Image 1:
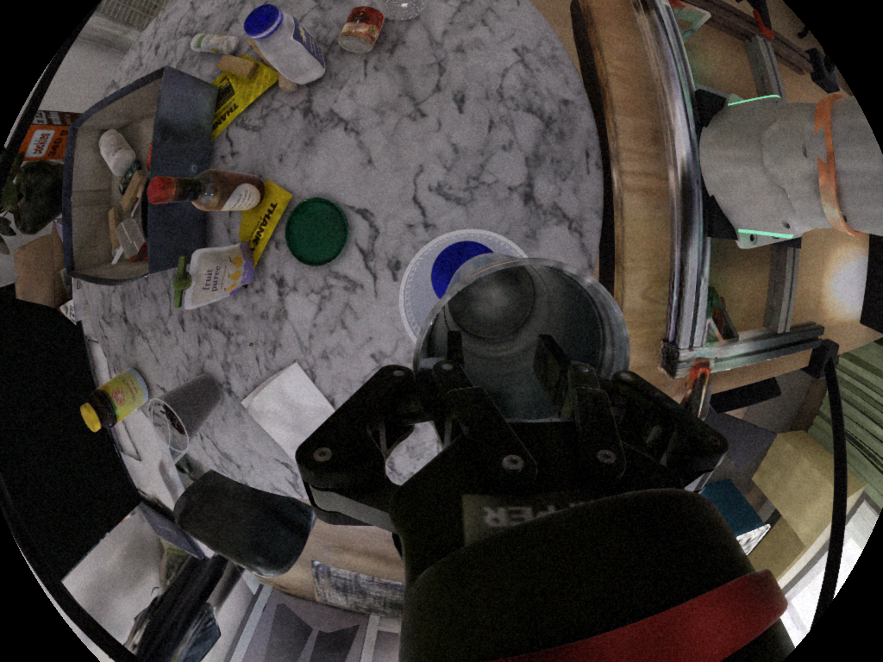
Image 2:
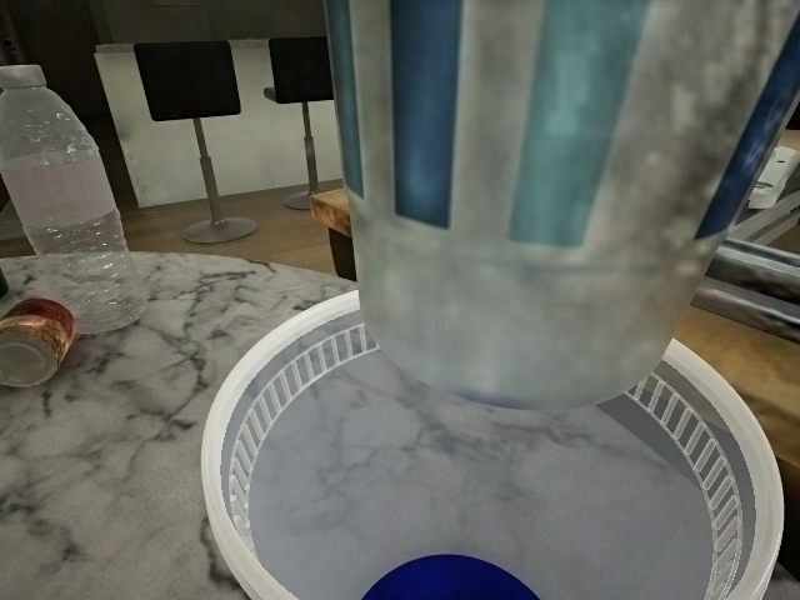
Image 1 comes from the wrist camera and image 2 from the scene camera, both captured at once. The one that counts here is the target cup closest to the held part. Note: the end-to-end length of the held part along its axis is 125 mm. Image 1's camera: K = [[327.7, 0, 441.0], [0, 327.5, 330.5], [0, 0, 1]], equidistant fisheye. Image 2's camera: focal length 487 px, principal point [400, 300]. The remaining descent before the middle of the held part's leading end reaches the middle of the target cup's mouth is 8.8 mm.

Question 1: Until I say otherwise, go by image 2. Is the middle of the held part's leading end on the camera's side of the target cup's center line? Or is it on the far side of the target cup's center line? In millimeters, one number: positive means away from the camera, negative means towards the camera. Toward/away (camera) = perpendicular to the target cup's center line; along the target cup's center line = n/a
+15.9
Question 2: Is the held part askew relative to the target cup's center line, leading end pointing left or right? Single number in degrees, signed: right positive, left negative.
-4
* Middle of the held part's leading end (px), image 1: [491, 296]
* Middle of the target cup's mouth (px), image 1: [471, 302]
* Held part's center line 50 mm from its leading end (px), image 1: [502, 318]
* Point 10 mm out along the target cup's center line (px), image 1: [471, 305]
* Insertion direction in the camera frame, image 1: [0.05, -0.32, 0.95]
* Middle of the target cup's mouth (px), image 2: [471, 388]
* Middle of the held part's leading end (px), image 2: [501, 320]
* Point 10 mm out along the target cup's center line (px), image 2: [473, 351]
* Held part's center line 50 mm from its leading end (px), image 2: [538, 100]
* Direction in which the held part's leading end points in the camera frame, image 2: [-0.04, 0.86, 0.51]
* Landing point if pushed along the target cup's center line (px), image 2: [498, 350]
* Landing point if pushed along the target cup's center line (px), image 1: [490, 293]
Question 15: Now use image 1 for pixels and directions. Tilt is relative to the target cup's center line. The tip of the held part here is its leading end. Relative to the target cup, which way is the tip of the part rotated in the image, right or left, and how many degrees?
Left, 2 degrees
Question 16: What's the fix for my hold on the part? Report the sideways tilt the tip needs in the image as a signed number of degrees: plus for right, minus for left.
2°
